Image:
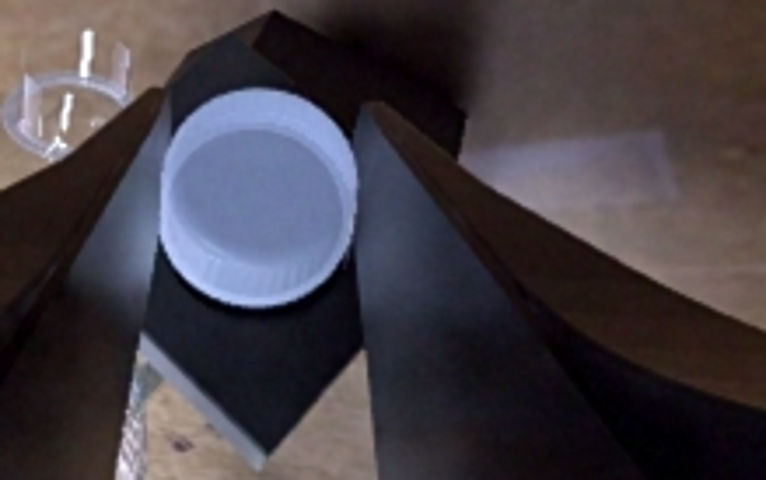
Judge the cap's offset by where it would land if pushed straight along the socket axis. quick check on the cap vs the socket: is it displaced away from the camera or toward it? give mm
toward the camera, 2.5 mm
